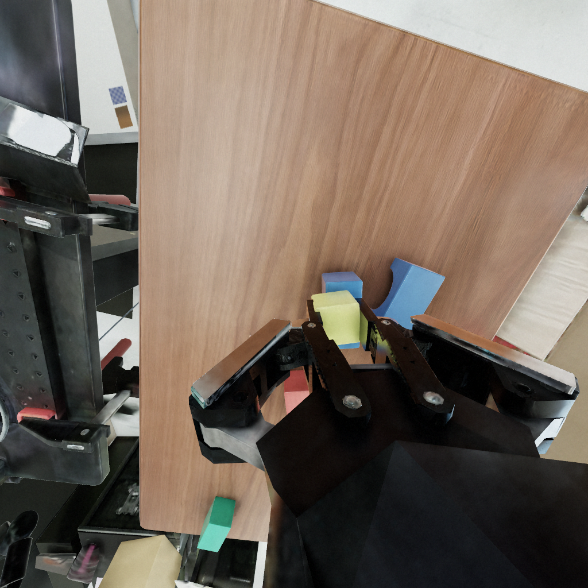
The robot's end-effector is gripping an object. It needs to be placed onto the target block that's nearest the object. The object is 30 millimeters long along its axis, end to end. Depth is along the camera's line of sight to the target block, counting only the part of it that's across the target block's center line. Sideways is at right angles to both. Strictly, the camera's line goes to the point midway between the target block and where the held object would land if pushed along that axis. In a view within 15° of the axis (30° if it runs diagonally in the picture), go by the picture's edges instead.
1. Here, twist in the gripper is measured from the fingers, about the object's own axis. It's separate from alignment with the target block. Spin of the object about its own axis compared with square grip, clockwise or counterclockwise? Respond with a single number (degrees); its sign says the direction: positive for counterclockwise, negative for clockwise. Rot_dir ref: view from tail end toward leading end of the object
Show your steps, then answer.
Across its leading end, its midline runs from [313, 311] to [350, 306]
Square in the fingers, that would run from [312, 309] to [350, 308]
So it's rolled about 7° counterclockwise
Answer: 7

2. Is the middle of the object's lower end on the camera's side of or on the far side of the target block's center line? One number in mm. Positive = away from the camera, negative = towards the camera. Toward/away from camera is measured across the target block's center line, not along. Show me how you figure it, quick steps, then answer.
Leading end at [331, 309], target block at [343, 317]
Gap along the axis ≈ 1.0 mm
Pushed straight on, it lands at [331, 308]
Its miss has a component of 13.0 px towards the camera
Scale that way ≈ 1.13 px/mm
Offset = 13.0 / 1.13 = 11.5 mm
Answer: -11.5

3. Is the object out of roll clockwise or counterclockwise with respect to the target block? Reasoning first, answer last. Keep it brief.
Across its leading end, its midline runs from [313, 311] to [350, 306]
Matched to the target block, that would run from [312, 310] to [350, 308]
So it's rolled about 5° counterclockwise
Answer: counterclockwise

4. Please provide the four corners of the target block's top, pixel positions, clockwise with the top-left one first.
[325, 282], [363, 280], [360, 348], [326, 350]

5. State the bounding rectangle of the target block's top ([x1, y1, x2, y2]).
[325, 280, 363, 350]

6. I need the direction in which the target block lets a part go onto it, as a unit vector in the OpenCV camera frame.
[-0.01, -0.35, 0.94]
